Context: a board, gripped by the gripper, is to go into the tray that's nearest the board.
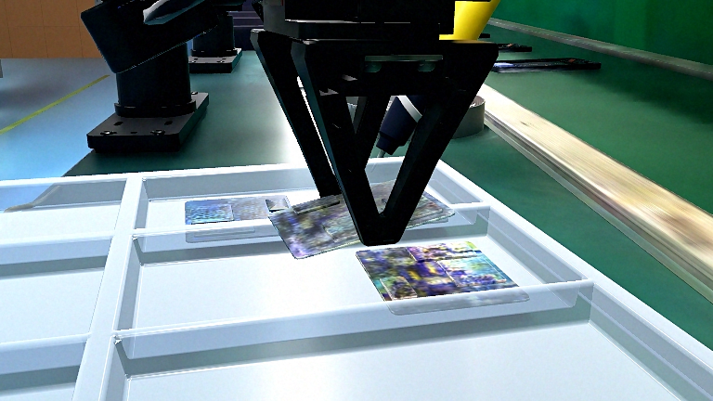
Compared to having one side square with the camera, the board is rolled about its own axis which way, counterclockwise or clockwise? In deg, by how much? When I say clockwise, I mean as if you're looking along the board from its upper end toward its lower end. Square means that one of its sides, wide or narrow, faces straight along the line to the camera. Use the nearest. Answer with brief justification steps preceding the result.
Across its lower end, its midline runs from (280, 236) to (428, 195)
Square to the camera, that would run from (278, 229) to (434, 201)
So it's rolled about 14° counterclockwise
=> Counterclockwise, 14 degrees

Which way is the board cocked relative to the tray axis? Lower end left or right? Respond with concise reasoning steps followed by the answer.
Lower end at (356, 215)
10 mm back along its center line: (352, 193)
If it were straight, that would be at (356, 192)
The difference has a component of 4.2 px left
At about 2.43 px/mm, that's 4.2 / 2.43 = 1.7 mm
Its upper end leans asin(1.7 / 10) = 10° that way, so its lower end points right
=> Right

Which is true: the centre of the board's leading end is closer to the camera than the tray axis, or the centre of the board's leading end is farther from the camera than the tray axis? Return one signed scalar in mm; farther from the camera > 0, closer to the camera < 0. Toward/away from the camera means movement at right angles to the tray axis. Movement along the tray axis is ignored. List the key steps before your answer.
Lower end at (356, 215), tray at (342, 254)
Gap along the axis ≈ 14.5 mm
Pushed straight in, it lands at (356, 247)
Its miss has a component of 6.9 px farther from the camera
Scale that way ≈ 0.9 px/mm
Offset = 6.9 / 0.9 = 7.7 mm
=> 7.7

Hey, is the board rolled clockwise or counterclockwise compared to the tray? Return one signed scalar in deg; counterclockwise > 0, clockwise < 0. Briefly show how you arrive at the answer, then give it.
Across its lower end, its midline runs from (280, 236) to (428, 195)
Matched to the tray, that would run from (279, 234) to (430, 196)
So it's rolled about 4° counterclockwise
=> 4

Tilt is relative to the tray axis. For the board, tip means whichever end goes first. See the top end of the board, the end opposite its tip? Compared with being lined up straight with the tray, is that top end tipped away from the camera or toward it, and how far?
Toward the camera, 2 degrees.

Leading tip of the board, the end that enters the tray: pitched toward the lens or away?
Away

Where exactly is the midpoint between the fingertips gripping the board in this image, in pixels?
(354, 215)

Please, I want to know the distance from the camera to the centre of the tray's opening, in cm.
29.0 cm

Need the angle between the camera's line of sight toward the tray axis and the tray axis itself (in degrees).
68 degrees

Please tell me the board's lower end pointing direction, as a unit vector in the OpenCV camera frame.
[0.17, 0.93, 0.33]

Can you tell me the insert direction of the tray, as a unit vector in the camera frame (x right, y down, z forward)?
[0.00, 0.95, 0.31]
